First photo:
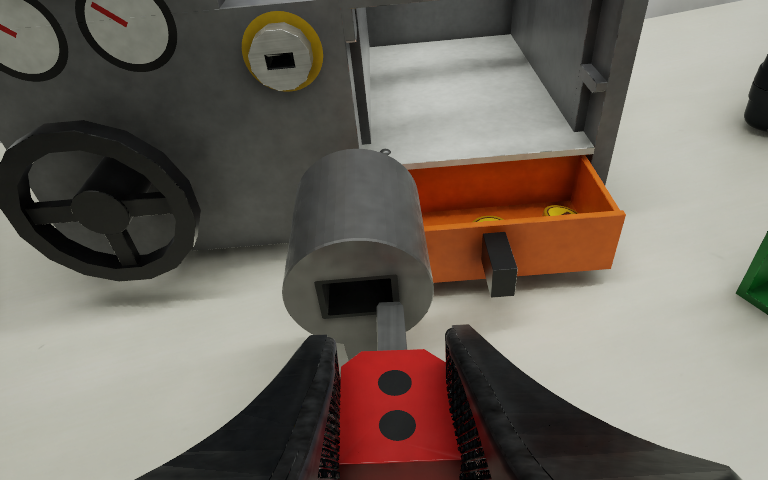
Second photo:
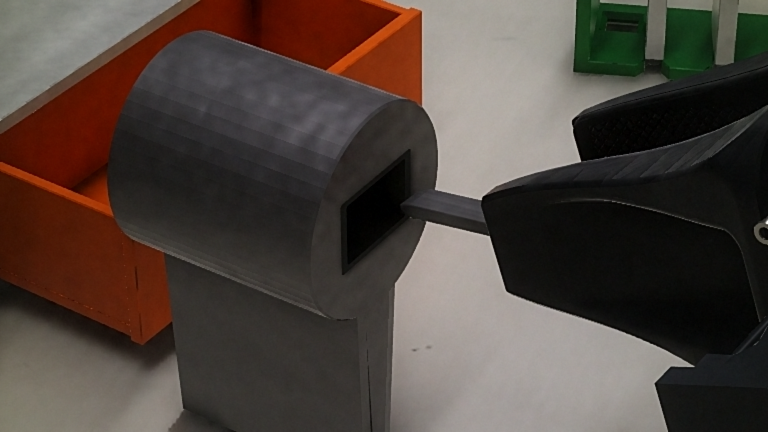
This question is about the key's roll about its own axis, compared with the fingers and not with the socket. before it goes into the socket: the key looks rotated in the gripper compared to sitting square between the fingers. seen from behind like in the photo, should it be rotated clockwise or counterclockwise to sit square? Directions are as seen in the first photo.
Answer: counterclockwise
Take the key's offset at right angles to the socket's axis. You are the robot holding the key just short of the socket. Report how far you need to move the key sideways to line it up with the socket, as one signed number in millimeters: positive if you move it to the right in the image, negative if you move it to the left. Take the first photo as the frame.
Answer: -9 mm
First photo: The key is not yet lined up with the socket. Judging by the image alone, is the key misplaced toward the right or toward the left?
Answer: Toward the right
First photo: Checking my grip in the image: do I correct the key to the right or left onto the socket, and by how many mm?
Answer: Left, 9 mm
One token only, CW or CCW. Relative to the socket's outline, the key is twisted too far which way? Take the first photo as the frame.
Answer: CW
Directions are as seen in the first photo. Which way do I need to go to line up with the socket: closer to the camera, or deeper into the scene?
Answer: Closer to the camera.
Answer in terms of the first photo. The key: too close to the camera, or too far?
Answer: Too far
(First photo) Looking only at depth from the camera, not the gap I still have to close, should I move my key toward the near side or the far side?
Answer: Toward the near side.
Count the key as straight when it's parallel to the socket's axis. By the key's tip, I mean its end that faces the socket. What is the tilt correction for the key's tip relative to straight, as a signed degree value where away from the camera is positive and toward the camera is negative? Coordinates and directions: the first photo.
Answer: -8°
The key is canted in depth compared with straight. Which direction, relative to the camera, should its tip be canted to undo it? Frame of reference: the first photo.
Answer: Toward the camera
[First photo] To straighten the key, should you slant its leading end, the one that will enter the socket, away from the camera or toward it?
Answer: toward
